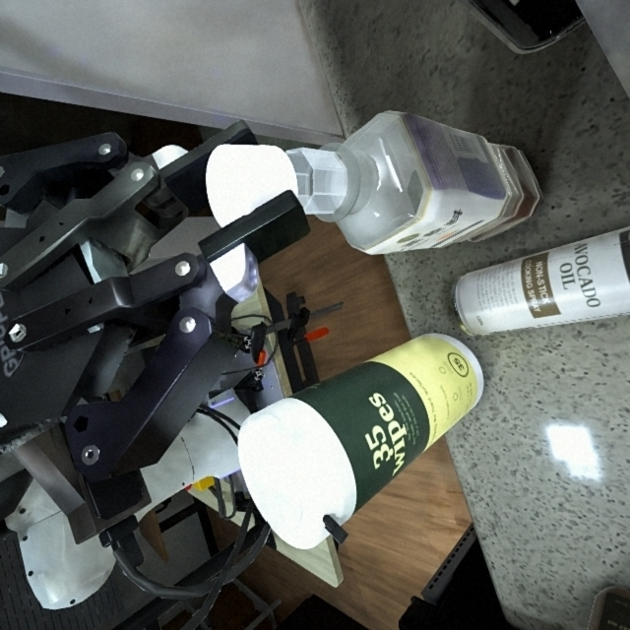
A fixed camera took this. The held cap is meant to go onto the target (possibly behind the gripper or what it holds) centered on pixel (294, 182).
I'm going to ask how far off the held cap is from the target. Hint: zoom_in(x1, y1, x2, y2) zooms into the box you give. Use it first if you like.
zoom_in(210, 110, 360, 260)
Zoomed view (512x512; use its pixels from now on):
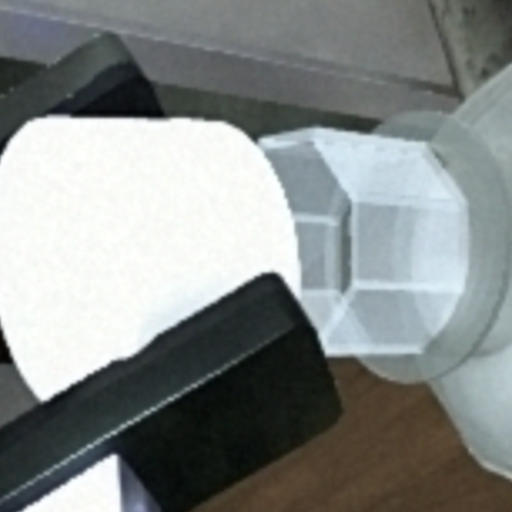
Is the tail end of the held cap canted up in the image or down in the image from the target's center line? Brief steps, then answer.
Leading end at [216, 273]
20 mm back along its center line: [60, 278]
If it were straight, that would be at [62, 266]
The difference has a component of 12.6 px down in the image
At about 10.17 px/mm, that's 12.6 / 10.17 = 1.2 mm
Its tail end leans asin(1.2 / 20) = 3° that way, so its leading end points up in the image
So: Down
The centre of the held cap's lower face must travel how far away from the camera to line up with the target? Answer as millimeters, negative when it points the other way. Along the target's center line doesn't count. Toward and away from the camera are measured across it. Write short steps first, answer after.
Leading end at [216, 273], target at [287, 247]
Gap along the axis ≈ 8.7 mm
Pushed straight on, it lands at [274, 276]
Its miss has a component of 12.4 px away from the camera
Scale that way ≈ 5.3 px/mm
Offset = 12.4 / 5.3 = 2.3 mm
So: -2.3
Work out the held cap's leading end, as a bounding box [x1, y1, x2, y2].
[143, 122, 301, 411]
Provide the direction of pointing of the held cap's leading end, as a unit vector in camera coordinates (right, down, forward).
[0.75, -0.25, 0.61]
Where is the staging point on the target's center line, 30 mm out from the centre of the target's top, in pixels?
[60, 231]
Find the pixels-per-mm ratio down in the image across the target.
9.1
